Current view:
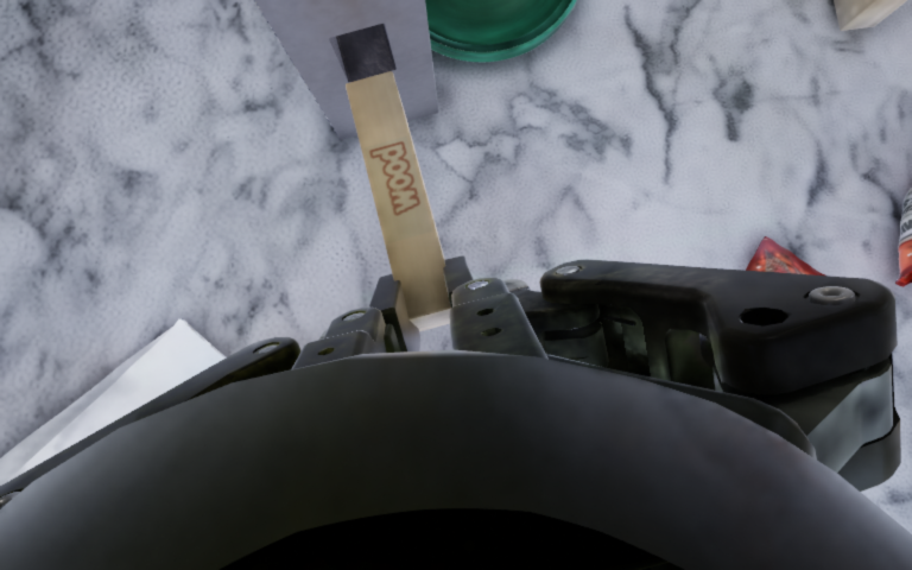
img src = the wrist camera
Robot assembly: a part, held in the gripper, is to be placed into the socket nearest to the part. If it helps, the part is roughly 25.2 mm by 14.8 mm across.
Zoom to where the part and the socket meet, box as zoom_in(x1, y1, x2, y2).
zoom_in(130, 0, 600, 470)
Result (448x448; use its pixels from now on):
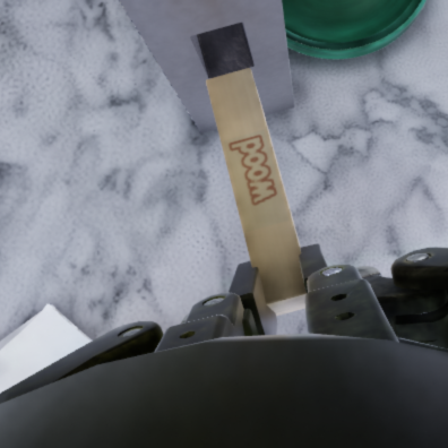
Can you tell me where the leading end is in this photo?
[235, 94]
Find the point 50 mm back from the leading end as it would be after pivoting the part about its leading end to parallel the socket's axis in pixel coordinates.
[274, 235]
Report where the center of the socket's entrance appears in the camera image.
[224, 52]
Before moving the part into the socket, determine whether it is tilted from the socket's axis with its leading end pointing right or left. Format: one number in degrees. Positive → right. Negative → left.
0.6
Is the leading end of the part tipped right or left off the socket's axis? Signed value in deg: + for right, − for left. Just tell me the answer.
0.6
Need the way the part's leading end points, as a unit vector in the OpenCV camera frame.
[-0.26, -0.94, 0.22]
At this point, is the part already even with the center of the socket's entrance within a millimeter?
No
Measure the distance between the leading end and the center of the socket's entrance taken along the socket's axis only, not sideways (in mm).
13.8 mm
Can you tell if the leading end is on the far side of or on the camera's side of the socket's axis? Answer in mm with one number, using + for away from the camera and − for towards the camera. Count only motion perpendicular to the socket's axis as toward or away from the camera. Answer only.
2.9
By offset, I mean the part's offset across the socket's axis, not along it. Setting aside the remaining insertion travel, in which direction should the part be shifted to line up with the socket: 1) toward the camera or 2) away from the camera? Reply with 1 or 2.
1
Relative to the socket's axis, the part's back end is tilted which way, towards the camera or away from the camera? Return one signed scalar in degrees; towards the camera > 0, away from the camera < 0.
6.4
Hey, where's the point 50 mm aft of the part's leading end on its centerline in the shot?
[271, 231]
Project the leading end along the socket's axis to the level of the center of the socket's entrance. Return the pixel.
[225, 57]
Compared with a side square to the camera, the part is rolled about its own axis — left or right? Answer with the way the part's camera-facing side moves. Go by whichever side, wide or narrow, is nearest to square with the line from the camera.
Left
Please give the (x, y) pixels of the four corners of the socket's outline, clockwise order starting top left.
[189, 36], [243, 21], [254, 66], [208, 78]
